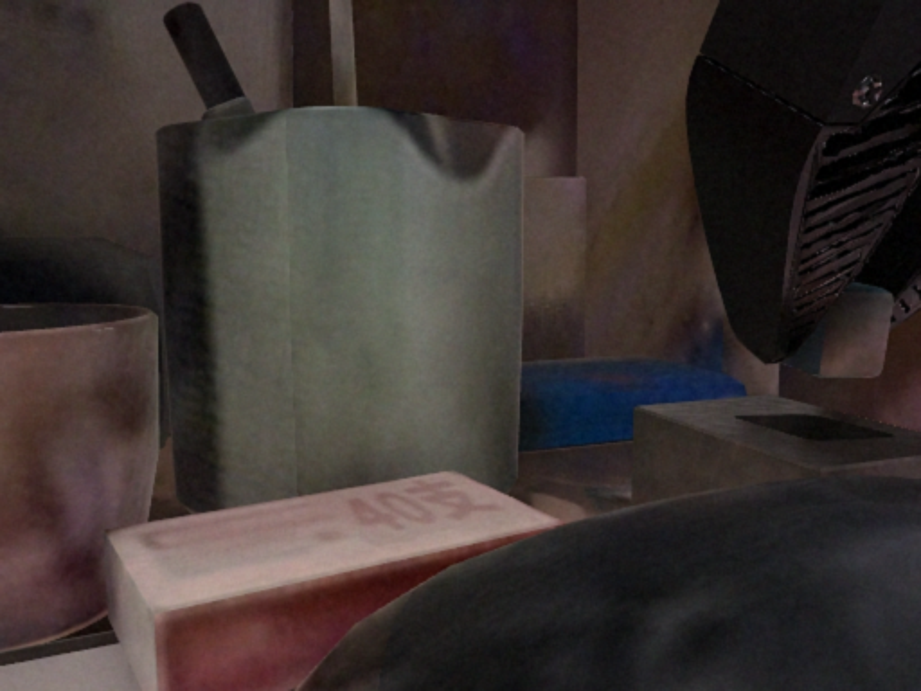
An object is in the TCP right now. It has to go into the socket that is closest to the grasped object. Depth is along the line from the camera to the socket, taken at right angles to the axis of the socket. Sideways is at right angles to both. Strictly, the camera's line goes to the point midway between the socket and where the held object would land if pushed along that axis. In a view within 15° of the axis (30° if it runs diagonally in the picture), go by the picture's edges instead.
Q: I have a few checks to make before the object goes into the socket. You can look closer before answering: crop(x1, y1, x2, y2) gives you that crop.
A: crop(581, 220, 921, 560)
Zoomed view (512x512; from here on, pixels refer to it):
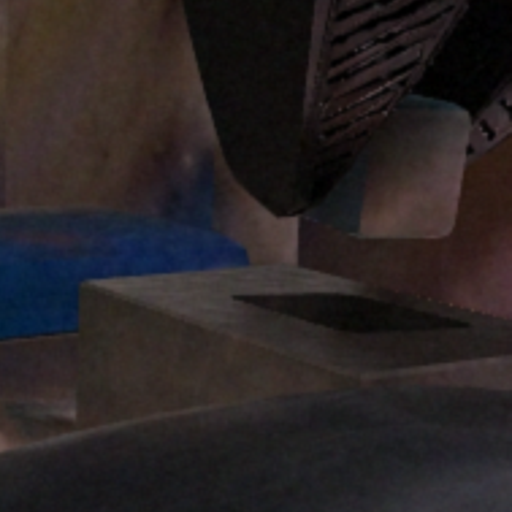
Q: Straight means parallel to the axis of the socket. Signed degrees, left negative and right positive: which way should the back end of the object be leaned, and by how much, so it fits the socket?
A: -5°
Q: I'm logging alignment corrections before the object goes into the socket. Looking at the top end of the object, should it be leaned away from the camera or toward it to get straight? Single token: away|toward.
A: away
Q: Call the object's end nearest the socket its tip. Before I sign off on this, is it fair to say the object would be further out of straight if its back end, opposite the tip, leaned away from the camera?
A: No
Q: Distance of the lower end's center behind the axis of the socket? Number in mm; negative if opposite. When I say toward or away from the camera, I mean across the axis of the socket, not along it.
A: 0
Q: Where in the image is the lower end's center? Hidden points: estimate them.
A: [349, 221]
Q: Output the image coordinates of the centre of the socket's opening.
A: [345, 310]
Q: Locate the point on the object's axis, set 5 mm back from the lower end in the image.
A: [355, 181]
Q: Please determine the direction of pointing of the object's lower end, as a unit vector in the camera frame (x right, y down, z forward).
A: [-0.05, 0.97, 0.23]
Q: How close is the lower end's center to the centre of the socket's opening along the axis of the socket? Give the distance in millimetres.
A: 11 mm
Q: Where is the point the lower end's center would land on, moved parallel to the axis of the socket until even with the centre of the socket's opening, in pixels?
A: [346, 310]
